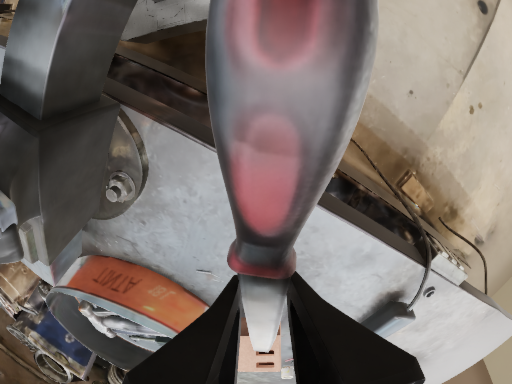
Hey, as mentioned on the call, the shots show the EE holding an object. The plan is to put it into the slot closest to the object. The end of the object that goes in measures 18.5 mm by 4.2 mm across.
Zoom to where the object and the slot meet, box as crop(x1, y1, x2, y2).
crop(200, 284, 300, 384)
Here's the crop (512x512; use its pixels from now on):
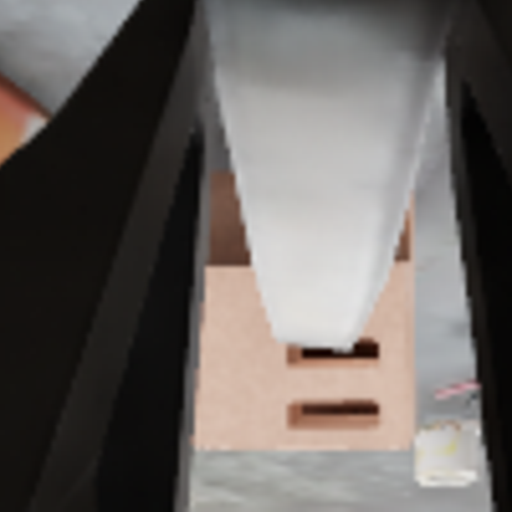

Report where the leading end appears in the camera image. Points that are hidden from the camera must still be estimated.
(314, 339)

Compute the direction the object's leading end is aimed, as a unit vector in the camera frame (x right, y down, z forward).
[0.01, 0.75, 0.66]

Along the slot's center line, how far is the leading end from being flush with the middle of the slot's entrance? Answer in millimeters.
Hard to tell when looking along the axis: roughly 0 to 31 mm. A look from the side would settle it.

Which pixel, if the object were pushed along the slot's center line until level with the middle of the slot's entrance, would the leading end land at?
(321, 335)

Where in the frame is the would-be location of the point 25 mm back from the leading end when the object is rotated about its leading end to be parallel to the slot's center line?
(300, 345)

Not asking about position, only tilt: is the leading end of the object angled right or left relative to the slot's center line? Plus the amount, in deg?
7° left

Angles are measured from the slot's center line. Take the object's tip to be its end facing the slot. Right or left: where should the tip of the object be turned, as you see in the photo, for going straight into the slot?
right

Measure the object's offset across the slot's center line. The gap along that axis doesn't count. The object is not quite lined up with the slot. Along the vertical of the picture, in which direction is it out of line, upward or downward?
Upward

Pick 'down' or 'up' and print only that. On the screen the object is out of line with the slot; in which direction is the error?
up

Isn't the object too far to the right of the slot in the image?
No

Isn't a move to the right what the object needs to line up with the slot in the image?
Yes

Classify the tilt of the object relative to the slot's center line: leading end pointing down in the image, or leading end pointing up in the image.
down

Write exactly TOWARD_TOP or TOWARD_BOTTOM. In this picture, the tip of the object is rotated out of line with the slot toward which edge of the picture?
TOWARD_BOTTOM

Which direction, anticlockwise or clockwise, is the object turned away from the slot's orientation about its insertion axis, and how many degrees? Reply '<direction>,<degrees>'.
clockwise,7
